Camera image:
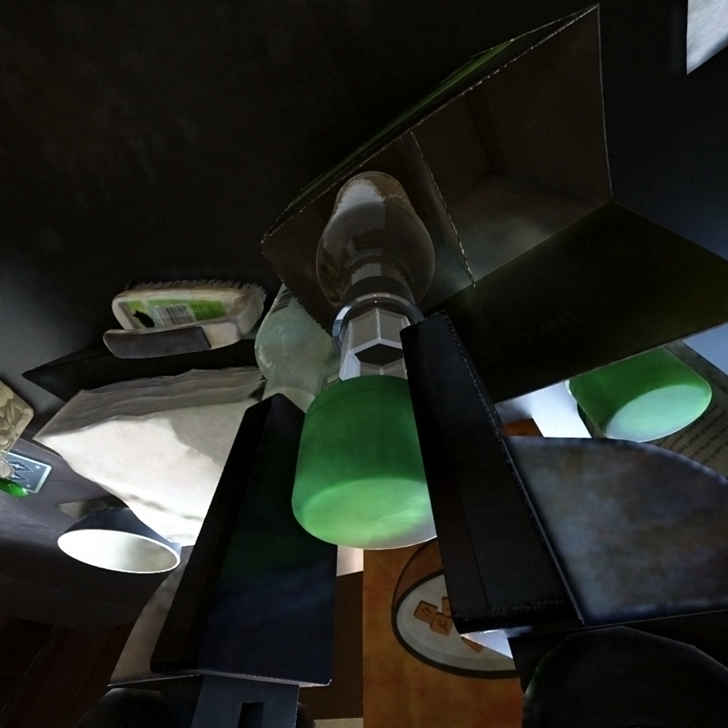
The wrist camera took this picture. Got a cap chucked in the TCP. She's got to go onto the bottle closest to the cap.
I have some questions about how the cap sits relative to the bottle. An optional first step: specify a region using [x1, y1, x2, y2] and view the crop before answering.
[180, 260, 560, 640]
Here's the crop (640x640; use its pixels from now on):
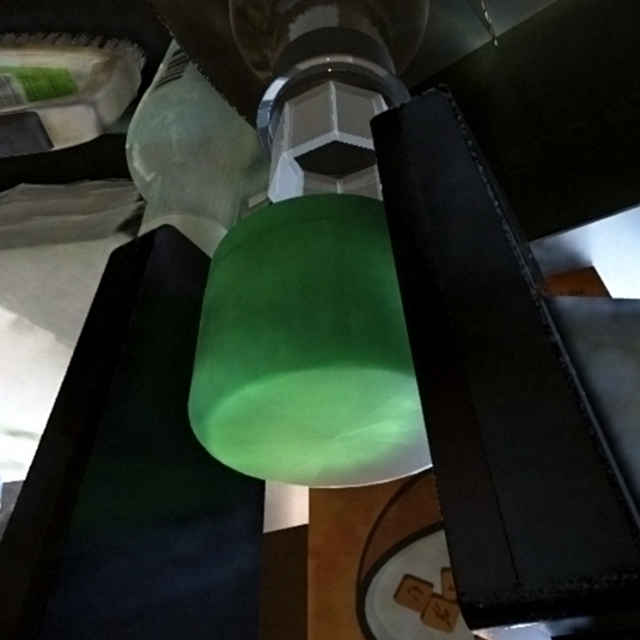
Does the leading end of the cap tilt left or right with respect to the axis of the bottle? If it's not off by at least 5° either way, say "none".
none
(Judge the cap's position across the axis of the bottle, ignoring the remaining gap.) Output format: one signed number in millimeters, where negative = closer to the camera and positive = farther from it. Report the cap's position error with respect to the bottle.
-3.7
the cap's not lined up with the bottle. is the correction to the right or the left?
to the right
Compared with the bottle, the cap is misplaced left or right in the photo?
Left
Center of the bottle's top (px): (339, 190)
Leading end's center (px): (327, 278)
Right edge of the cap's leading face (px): (444, 272)
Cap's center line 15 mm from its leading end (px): (334, 413)
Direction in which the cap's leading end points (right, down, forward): [-0.01, -0.63, 0.77]
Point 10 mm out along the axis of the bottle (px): (343, 241)
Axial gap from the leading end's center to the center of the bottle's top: 19.1 mm
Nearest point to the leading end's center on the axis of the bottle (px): (347, 299)
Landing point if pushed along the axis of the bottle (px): (323, 171)
